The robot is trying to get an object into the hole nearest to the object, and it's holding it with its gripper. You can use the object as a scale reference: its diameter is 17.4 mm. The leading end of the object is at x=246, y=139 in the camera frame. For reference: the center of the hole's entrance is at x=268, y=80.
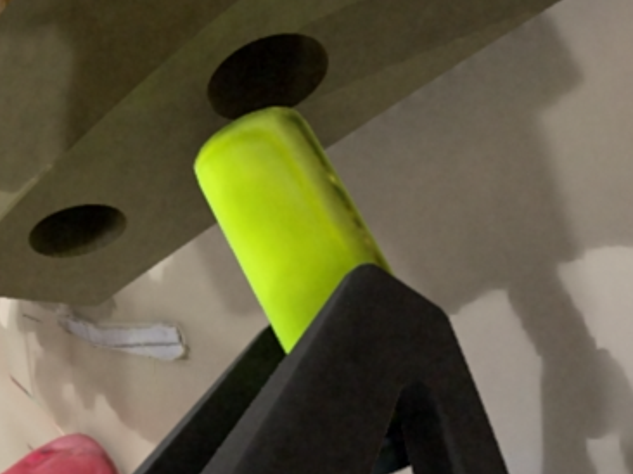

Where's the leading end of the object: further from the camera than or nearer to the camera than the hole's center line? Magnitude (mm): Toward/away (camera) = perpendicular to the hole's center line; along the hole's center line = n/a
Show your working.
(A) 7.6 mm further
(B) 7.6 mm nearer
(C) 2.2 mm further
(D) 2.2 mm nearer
Leading end at x=246, y=139, hole at x=268, y=80
Gap along the axis ≈ 6.6 mm
Pushed straight in, it lands at x=232, y=105
Its miss has a component of 8.8 px further from the camera
Scale that way ≈ 4.04 px/mm
Offset = 8.8 / 4.04 = 2.2 mm
=> C
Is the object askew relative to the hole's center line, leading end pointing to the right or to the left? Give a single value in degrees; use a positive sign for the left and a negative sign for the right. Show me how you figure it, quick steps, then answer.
Leading end at x=246, y=139
30 mm back along its center line: x=348, y=328
If it were straight, that would be at x=324, y=335
The difference has a component of 24.0 px to the right
At about 7.88 px/mm, that's 24.0 / 7.88 = 3.0 mm
Its back end leans asin(3.0 / 30) = 6° that way, so its leading end points to the left
=> 6
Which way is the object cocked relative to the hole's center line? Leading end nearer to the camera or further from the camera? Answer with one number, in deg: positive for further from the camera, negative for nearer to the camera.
-10
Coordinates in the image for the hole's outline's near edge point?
x=254, y=40
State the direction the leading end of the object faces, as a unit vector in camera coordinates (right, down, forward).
[-0.46, -0.87, 0.19]
